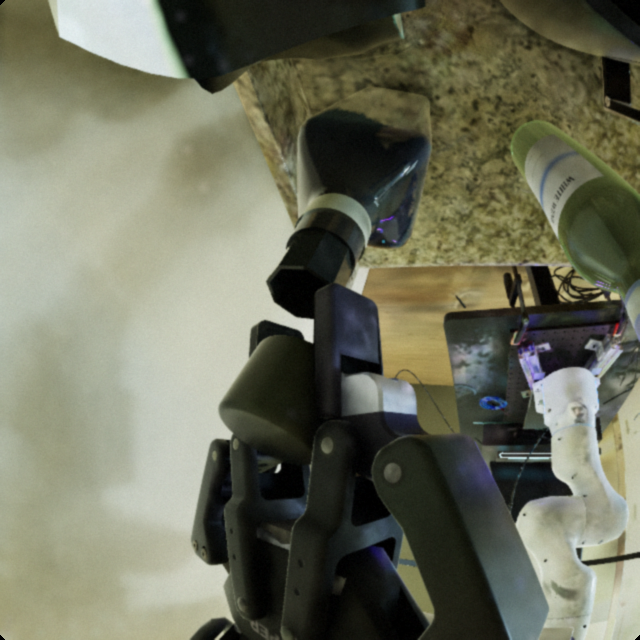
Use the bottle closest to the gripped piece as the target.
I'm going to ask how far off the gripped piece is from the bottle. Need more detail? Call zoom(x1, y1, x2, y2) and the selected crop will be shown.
zoom(180, 200, 500, 520)
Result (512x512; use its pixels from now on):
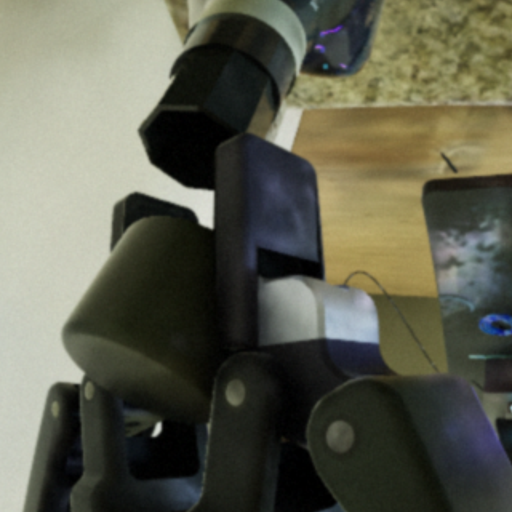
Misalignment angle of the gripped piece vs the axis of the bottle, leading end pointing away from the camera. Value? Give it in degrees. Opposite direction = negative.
3
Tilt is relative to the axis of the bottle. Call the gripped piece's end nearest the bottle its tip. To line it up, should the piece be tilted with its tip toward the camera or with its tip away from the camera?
Tilt it 3° with its tip toward the camera.
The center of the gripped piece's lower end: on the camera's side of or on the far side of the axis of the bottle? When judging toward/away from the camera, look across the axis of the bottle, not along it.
Far side
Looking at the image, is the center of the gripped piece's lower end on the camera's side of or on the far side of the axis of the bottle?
Far side
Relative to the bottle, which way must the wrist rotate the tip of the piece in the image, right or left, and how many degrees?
Left, 5 degrees
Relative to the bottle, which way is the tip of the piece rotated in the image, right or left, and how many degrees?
Right, 5 degrees
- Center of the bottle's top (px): [193, 150]
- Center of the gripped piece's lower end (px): [194, 273]
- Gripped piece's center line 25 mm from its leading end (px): [138, 379]
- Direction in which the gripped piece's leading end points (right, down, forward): [0.36, -0.65, 0.67]
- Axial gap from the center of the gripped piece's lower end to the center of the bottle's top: 23.9 mm
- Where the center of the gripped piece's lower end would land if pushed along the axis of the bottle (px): [230, 187]
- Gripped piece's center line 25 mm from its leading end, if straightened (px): [148, 386]
